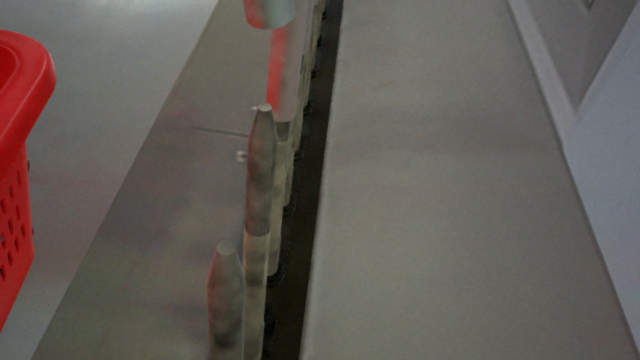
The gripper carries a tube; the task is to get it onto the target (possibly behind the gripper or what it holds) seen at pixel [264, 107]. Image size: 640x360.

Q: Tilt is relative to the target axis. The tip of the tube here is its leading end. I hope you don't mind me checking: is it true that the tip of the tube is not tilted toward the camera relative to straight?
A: Yes
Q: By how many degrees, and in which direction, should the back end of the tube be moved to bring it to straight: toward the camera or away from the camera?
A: 6°, away from the camera
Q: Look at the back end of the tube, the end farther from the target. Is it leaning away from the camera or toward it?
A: Toward it
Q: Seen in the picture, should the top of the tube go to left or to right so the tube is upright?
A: right
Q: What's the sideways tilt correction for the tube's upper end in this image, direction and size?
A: Right, 11°
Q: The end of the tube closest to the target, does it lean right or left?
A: It leans right.
